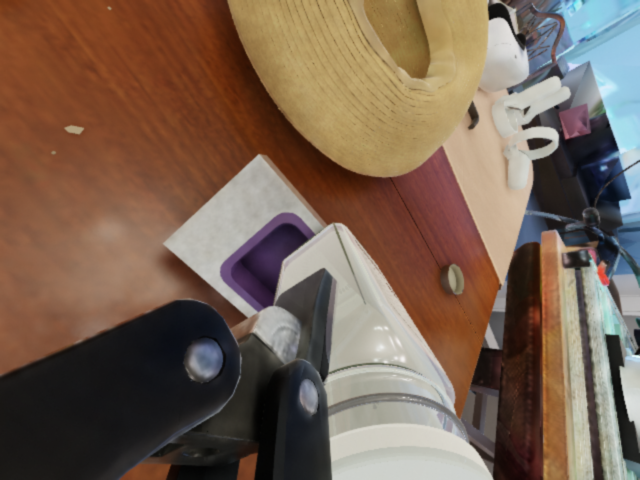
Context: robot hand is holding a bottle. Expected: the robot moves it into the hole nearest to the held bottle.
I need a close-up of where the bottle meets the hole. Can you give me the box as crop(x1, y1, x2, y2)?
crop(100, 100, 480, 480)
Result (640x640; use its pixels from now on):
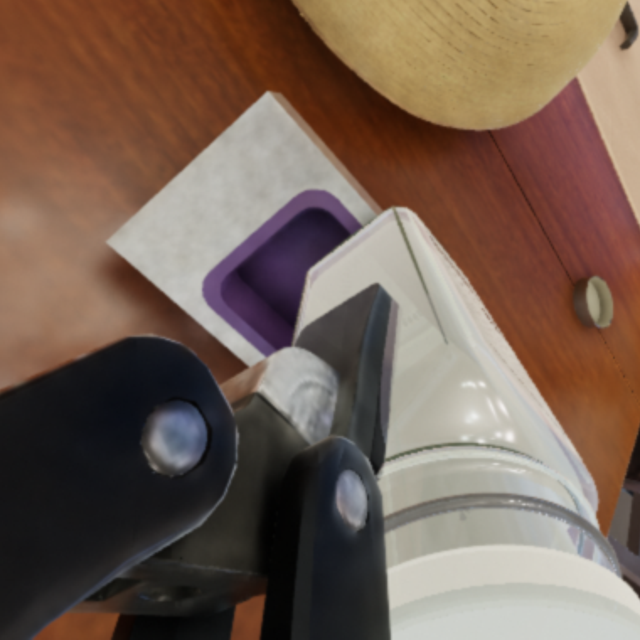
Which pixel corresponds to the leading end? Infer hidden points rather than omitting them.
[388, 282]
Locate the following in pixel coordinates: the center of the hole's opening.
[312, 294]
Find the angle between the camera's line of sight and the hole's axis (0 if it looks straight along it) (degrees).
25 degrees
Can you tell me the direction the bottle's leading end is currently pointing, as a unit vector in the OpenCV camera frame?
[-0.05, -0.33, 0.94]
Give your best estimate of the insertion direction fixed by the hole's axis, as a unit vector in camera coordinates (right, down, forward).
[-0.08, -0.30, 0.95]
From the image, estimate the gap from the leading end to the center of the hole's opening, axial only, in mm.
3.1 mm
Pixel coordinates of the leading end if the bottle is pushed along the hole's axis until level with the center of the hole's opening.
[387, 278]
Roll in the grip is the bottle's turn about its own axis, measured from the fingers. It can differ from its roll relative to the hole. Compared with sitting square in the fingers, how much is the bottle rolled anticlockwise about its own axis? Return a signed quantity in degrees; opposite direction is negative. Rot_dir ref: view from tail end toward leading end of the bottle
0
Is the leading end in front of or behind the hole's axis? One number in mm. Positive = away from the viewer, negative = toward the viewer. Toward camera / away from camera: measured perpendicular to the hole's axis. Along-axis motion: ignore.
-3.1
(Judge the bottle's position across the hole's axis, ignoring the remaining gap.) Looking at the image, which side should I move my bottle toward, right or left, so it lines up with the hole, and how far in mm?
Left, 25.8 mm
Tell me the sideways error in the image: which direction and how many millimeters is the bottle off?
Right, 25.8 mm
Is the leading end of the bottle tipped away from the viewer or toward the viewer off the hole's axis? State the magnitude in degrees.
toward, 2 degrees
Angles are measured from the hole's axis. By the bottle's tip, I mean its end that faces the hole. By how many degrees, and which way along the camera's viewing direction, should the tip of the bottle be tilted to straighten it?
2° away from the camera
